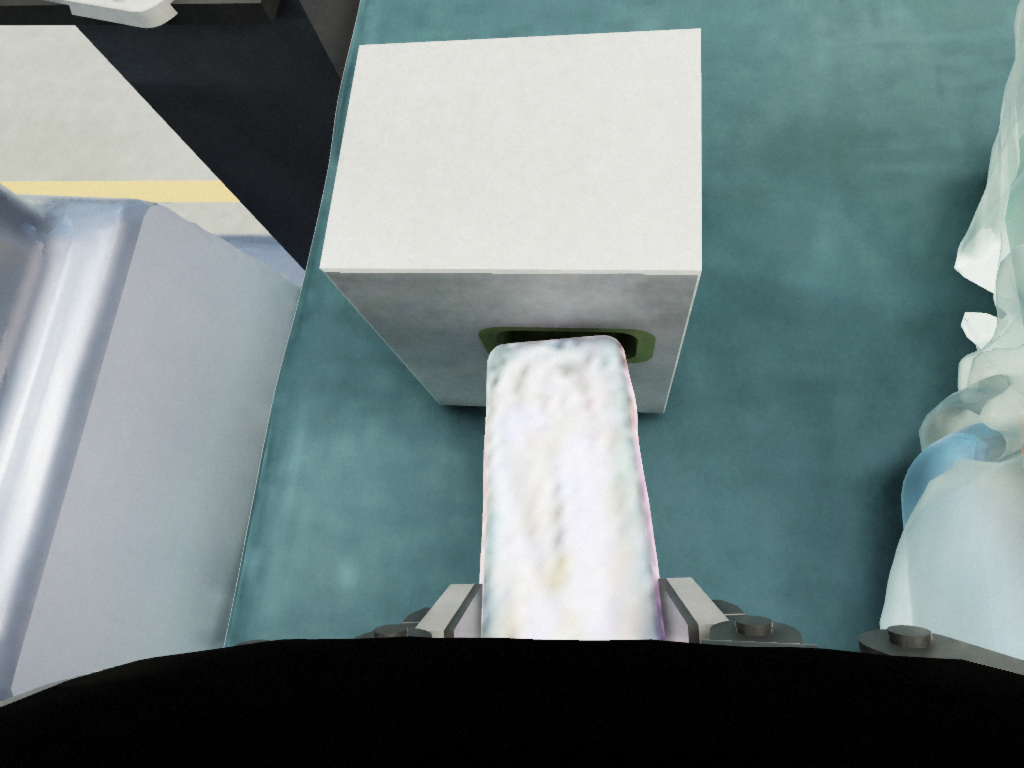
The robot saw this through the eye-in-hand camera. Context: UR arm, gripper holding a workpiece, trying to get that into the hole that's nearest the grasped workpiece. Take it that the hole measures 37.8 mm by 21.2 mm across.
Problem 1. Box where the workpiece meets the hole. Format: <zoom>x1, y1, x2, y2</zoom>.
<zoom>370, 270, 810, 710</zoom>
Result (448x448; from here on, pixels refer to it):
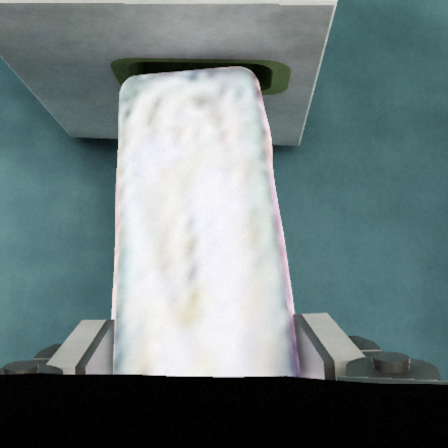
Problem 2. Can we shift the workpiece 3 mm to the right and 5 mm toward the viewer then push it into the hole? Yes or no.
No. That move goes the wrong way. Swing the workpiece's back end 6° to the left and 17° away from the viewer, pivoting on its leading end. Shift the workpiece 3 mm to the right and 5 mm away from the viewer. Then guide it straight in.
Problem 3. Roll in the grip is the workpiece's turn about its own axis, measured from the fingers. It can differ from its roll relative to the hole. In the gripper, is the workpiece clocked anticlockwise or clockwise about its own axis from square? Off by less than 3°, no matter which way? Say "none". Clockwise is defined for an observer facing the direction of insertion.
none
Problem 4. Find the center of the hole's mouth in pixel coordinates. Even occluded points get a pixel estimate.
(200, 77)
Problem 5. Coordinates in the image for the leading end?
(189, 85)
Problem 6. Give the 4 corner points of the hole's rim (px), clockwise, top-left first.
(124, 61), (273, 64), (270, 92), (137, 88)
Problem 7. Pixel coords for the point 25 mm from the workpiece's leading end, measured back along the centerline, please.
(194, 169)
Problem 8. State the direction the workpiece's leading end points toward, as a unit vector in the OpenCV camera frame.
[-0.01, -0.82, 0.57]
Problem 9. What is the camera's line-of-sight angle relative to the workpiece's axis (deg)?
53°
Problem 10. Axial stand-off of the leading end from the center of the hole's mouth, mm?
5 mm
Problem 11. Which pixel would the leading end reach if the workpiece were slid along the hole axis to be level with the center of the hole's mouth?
(190, 69)
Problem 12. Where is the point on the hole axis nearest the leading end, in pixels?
(199, 93)
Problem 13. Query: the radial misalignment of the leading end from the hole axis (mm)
6 mm
